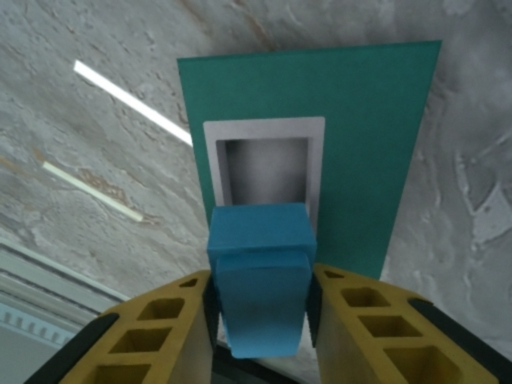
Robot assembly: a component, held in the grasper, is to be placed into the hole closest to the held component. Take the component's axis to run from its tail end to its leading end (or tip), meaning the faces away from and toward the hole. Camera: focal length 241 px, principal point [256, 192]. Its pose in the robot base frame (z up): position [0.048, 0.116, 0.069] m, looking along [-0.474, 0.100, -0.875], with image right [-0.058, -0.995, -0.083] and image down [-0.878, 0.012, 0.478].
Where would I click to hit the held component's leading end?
[260, 263]

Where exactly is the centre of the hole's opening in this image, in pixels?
[266, 216]

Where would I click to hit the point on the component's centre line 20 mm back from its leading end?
[263, 309]

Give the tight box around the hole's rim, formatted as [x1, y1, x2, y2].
[215, 136, 313, 275]

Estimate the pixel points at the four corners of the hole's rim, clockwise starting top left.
[215, 139], [313, 136], [305, 275], [233, 273]

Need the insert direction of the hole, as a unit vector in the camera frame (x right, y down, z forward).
[0.08, -0.48, 0.87]

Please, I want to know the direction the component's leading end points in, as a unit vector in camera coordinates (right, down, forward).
[-0.03, -0.58, 0.81]

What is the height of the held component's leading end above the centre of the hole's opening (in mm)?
8.4 mm

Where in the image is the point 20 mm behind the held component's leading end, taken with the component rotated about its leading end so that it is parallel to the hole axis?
[257, 304]

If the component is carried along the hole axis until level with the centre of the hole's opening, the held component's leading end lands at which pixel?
[262, 249]

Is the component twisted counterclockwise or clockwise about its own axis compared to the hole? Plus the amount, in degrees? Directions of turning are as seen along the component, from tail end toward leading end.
Clockwise, 1.8 degrees

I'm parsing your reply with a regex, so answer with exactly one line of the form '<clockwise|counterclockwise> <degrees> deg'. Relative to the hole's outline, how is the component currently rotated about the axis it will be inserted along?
clockwise 1.8 deg

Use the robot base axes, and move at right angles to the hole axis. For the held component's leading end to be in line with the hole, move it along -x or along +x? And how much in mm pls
+x, 17.8 mm

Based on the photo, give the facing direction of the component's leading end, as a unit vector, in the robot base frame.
[0.13, 0.11, -0.99]

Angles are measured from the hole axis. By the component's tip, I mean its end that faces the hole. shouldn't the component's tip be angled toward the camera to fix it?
no

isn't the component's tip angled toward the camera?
yes

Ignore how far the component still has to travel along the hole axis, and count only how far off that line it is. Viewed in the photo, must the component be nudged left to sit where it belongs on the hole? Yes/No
No

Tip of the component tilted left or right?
Left

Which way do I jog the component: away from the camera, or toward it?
toward

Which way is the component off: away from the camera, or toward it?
away

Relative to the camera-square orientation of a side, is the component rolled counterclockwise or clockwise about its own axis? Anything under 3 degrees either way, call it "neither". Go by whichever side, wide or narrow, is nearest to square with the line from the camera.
neither

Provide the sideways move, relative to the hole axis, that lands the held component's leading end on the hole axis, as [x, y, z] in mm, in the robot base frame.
[17.8, -2.8, 0.0]
